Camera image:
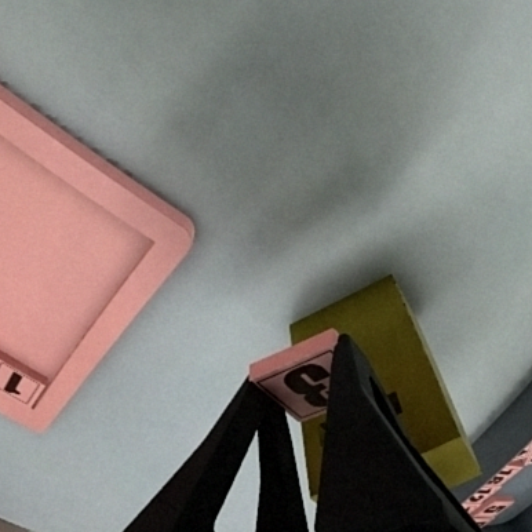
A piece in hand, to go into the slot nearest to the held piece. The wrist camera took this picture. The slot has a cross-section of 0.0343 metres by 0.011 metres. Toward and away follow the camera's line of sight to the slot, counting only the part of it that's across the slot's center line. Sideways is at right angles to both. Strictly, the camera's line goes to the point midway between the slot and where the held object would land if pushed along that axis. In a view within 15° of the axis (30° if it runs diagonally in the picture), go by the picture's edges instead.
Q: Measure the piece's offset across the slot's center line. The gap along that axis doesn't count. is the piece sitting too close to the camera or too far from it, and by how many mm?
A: too close to the camera, 8 mm
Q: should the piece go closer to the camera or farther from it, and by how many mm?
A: farther from the camera, 8 mm
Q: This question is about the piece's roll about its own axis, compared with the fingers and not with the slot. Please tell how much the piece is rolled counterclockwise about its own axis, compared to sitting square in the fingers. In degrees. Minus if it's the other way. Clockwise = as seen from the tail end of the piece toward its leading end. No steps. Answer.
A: 1
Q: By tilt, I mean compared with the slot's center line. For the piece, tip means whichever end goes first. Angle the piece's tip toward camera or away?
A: toward
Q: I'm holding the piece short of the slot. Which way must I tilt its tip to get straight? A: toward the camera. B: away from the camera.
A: A
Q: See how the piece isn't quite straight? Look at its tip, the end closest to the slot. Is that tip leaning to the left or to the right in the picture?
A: Right
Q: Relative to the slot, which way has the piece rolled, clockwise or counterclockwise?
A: Clockwise
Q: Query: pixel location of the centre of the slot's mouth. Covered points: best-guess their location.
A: (358, 419)
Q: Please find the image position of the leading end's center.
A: (337, 400)
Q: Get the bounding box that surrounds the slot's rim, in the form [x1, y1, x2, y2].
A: [317, 390, 402, 446]
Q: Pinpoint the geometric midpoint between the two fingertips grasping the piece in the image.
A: (306, 364)
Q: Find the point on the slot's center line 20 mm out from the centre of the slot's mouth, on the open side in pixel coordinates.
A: (335, 393)
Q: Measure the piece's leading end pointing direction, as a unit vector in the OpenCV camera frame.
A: [0.52, 0.69, 0.50]
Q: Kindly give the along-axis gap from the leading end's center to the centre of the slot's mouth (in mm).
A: 25
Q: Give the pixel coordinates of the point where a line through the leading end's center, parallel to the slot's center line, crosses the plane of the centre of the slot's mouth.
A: (366, 433)
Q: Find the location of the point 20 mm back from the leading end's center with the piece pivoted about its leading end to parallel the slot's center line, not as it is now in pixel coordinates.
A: (308, 367)
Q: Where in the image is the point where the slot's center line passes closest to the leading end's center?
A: (329, 385)
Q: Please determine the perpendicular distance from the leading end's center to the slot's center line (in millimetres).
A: 8
